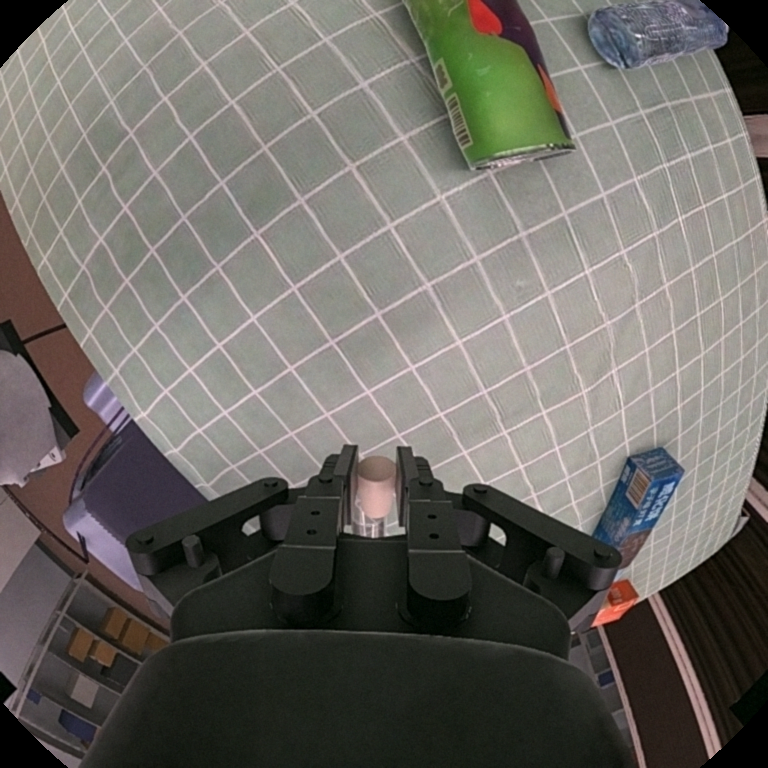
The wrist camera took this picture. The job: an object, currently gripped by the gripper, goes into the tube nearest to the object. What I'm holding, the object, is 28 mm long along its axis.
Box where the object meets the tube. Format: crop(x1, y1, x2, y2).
crop(330, 450, 430, 550)
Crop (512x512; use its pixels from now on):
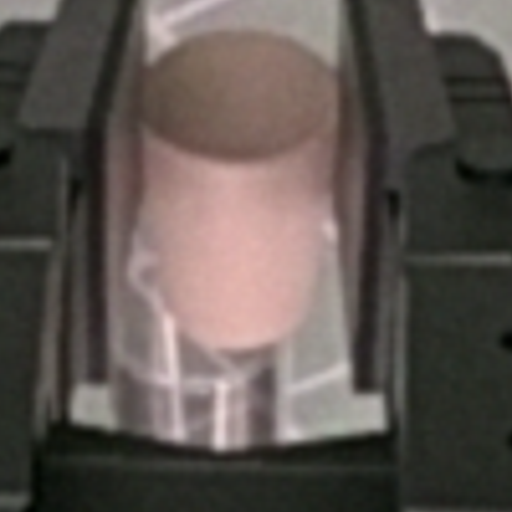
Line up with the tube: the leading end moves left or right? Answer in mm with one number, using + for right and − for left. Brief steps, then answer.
Leading end at [236, 294], tube at [194, 310]
Gap along the axis ≈ 0.7 mm
Pushed straight in, it lands at [236, 299]
Its miss has a component of 42.0 px right
Scale that way ≈ 9.98 px/mm
Offset = 42.0 / 9.98 = 4.2 mm
Answer: -4.2
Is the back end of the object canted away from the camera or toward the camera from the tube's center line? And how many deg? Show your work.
If it were straight, the object would be seen about 42° from end-on
It's seen about 42° from end-on
Its back end leans 42 - 42 = 0°
Answer: 0°
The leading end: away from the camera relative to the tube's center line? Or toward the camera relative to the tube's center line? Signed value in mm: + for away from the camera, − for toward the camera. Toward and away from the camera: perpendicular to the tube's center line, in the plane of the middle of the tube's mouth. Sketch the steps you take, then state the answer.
Leading end at [236, 294], tube at [194, 310]
Gap along the axis ≈ 0.7 mm
Pushed straight in, it lands at [236, 299]
Its miss has a component of 11.0 px away from the camera
Scale that way ≈ 7.33 px/mm
Offset = 11.0 / 7.33 = 1.5 mm
Answer: 1.5
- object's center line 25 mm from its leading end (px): [239, 114]
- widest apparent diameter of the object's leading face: 155 px
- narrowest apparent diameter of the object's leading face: 113 px
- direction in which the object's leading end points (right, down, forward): [-0.03, 0.88, 0.47]
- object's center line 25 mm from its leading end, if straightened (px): [235, 114]
